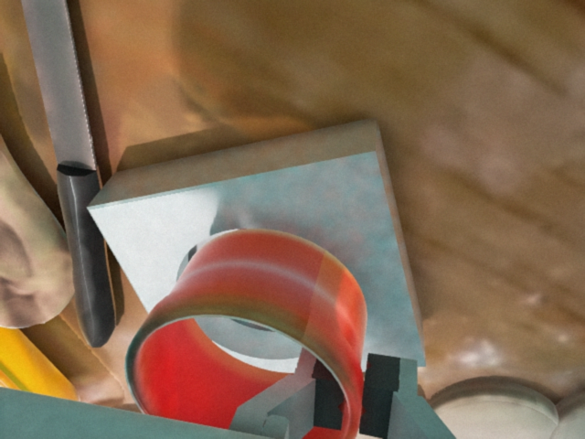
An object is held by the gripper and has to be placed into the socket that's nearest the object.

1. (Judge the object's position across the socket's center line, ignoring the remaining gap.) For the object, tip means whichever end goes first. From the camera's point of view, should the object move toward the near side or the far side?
Toward the far side.
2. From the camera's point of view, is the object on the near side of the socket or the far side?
The near side.
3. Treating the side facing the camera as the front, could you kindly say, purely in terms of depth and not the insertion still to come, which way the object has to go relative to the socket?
Toward the back
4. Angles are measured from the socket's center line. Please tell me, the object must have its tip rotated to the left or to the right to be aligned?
To the left.
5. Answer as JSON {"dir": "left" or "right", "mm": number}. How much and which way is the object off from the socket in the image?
{"dir": "right", "mm": 4.7}
